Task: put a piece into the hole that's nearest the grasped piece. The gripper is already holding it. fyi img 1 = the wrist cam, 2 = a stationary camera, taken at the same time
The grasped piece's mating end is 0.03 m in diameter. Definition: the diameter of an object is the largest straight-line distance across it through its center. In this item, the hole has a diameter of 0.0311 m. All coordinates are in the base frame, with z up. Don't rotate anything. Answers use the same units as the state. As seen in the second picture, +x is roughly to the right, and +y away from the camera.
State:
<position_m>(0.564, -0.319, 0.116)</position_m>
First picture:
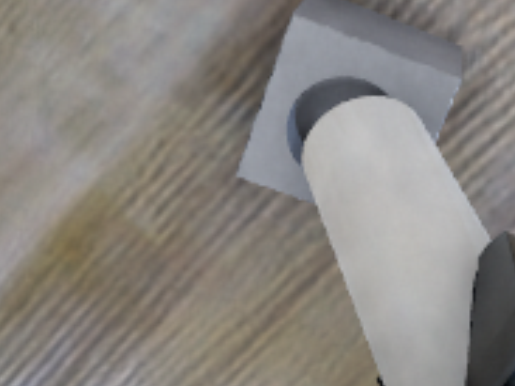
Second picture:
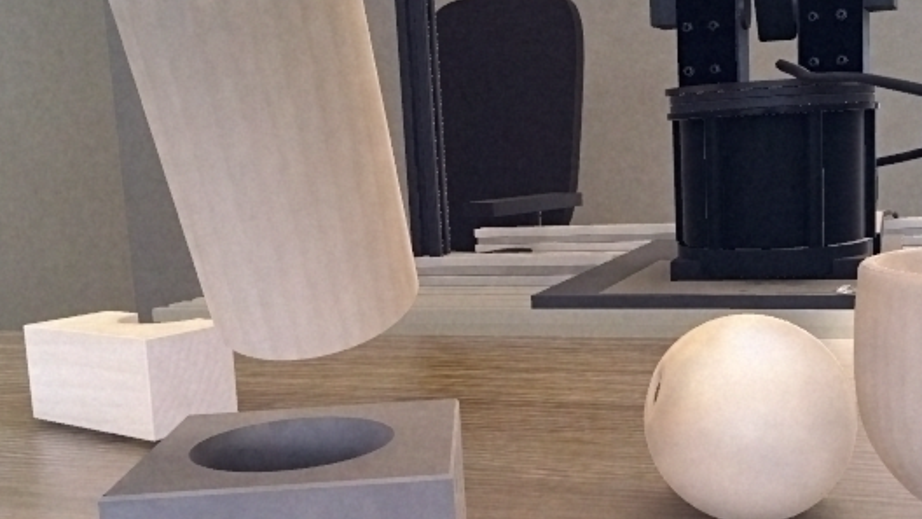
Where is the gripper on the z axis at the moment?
0.116
